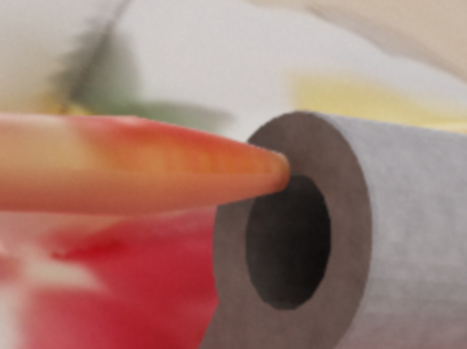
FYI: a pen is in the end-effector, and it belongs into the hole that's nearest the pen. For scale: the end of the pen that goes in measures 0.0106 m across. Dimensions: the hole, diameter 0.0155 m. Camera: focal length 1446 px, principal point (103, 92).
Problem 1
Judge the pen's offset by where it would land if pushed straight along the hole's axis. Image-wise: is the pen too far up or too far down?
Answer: Too far up

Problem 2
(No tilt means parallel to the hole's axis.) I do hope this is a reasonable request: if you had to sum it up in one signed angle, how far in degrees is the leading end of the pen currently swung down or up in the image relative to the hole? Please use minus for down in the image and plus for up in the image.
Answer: +4°

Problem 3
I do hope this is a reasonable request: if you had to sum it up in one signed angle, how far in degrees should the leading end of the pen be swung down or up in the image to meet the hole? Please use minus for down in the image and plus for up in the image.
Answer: -4°

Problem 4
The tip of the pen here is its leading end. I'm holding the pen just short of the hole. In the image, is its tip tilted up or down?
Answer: Up

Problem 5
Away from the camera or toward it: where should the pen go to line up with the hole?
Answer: Toward it

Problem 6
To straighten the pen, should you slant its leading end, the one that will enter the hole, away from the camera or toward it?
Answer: toward

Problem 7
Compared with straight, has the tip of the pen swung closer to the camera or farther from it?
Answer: farther

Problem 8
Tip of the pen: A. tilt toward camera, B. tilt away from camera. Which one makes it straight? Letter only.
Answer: A
